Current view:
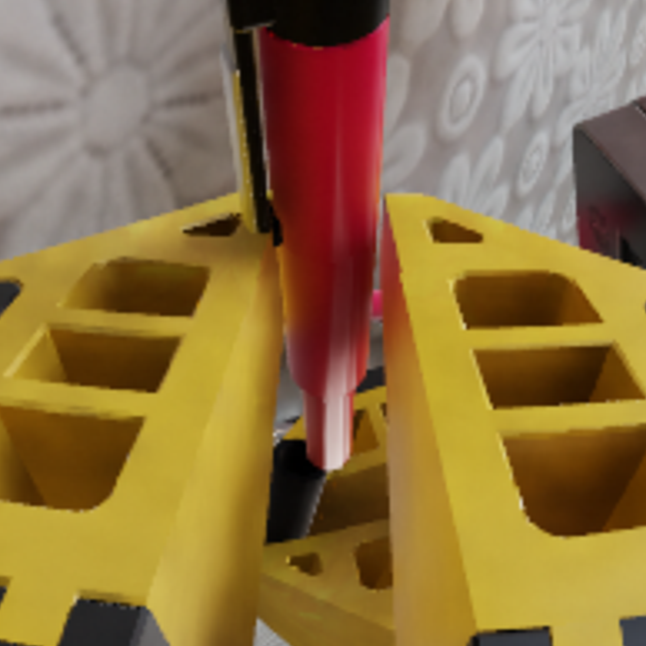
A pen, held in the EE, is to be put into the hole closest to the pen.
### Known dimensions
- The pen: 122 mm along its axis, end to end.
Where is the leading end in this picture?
[329, 449]
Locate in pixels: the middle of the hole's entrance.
[300, 458]
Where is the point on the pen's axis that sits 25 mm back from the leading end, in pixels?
[328, 392]
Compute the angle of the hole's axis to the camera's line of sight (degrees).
39.4
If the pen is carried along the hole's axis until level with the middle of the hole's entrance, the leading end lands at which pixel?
[321, 472]
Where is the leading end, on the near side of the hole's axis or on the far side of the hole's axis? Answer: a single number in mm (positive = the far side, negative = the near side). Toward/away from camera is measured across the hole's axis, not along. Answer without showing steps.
-2
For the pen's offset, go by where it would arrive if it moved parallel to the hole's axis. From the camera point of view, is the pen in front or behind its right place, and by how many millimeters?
In front, 2 mm
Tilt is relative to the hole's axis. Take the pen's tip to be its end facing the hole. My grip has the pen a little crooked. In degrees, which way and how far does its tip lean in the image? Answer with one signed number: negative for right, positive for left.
-6.3°
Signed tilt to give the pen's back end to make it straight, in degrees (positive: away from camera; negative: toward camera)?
+21.2°
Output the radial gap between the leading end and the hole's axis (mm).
5
